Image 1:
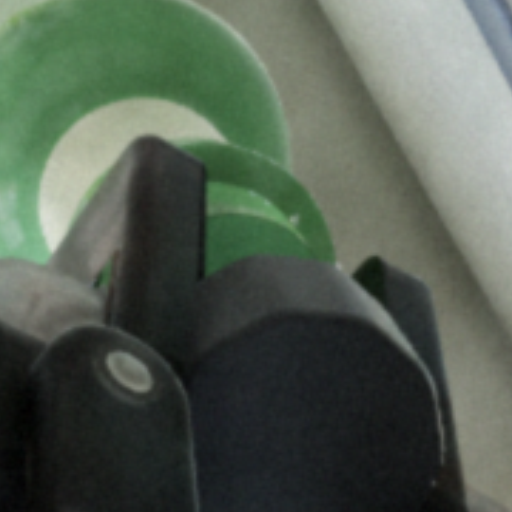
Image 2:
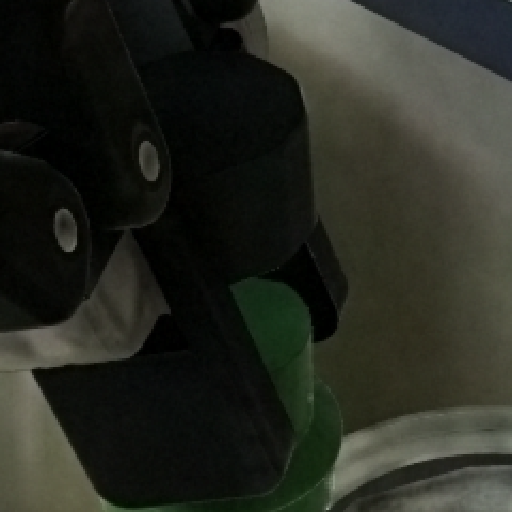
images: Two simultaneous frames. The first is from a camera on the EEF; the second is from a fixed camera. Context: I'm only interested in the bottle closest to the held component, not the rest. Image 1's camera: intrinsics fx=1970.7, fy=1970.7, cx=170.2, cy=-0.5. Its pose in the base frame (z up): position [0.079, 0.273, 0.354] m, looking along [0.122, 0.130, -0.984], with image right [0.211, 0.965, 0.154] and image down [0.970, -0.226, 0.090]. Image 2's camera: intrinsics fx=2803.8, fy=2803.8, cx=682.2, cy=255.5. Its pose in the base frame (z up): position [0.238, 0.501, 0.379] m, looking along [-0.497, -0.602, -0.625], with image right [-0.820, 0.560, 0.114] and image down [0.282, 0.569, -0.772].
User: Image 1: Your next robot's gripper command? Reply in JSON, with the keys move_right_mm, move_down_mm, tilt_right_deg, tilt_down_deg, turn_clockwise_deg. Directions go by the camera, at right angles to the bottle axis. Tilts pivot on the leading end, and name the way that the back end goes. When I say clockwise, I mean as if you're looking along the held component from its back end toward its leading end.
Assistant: {"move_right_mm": -1.0, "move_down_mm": -1.4, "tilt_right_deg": 3, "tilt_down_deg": -5, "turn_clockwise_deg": 0}
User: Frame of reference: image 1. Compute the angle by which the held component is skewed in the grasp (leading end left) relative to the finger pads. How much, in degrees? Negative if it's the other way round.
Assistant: -1
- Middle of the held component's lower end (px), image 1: (272, 379)
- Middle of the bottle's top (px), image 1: (229, 320)
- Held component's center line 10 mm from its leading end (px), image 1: (292, 425)
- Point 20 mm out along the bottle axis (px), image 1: (274, 380)
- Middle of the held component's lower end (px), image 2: (208, 224)
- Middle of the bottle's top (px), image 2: (218, 321)
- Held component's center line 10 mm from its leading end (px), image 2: (198, 146)
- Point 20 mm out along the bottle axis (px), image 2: (220, 175)
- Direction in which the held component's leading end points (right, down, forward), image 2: [-0.01, 0.78, 0.62]
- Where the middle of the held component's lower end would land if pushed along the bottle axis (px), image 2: (207, 329)
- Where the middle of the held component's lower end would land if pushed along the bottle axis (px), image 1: (240, 335)
